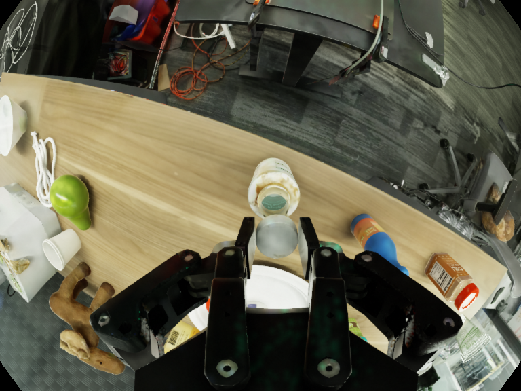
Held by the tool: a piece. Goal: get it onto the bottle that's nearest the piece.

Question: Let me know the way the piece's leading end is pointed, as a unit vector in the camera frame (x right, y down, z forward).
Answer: [0.05, -0.32, 0.94]
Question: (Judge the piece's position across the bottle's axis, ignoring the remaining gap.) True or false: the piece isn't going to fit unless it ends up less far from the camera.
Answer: True
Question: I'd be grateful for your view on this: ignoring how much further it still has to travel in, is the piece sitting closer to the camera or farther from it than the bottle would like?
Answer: farther
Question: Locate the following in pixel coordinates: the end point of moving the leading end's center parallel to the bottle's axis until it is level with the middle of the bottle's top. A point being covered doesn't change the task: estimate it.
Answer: (276, 222)
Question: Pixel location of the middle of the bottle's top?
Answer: (274, 206)
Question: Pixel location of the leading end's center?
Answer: (276, 232)
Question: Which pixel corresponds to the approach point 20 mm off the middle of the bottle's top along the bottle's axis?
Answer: (274, 218)
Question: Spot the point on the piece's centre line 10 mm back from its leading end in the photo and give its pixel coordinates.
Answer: (277, 240)
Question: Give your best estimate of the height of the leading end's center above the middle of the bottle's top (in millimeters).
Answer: 16 mm
